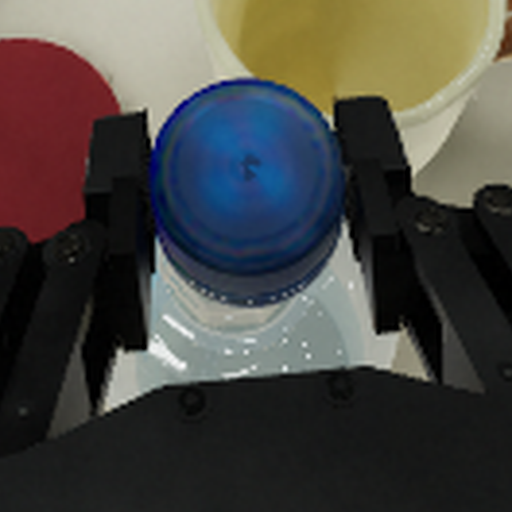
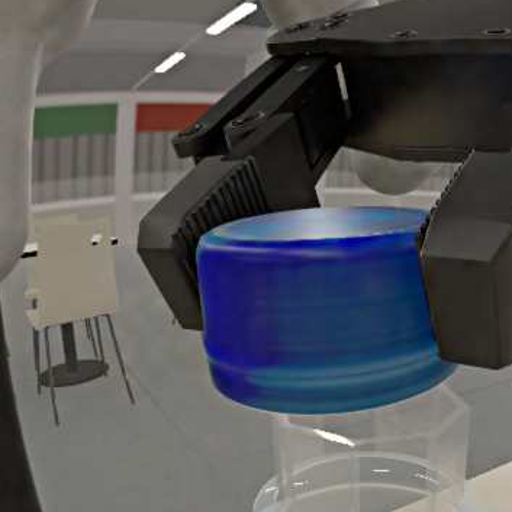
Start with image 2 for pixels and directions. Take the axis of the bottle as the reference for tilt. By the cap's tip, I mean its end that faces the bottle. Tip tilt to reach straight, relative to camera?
5° toward the camera.

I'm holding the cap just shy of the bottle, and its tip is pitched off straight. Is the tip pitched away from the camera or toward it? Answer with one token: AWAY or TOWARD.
AWAY

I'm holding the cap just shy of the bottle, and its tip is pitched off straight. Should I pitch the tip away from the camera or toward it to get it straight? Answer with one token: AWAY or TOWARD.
TOWARD

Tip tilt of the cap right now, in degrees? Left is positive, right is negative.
-4°

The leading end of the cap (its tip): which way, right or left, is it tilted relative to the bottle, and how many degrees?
Right, 4°

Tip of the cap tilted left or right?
Right

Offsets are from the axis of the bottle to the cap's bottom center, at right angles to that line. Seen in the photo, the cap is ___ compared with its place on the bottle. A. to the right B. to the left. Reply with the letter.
B

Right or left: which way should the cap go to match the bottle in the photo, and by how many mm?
Right, 4.1 mm

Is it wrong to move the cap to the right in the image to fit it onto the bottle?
No
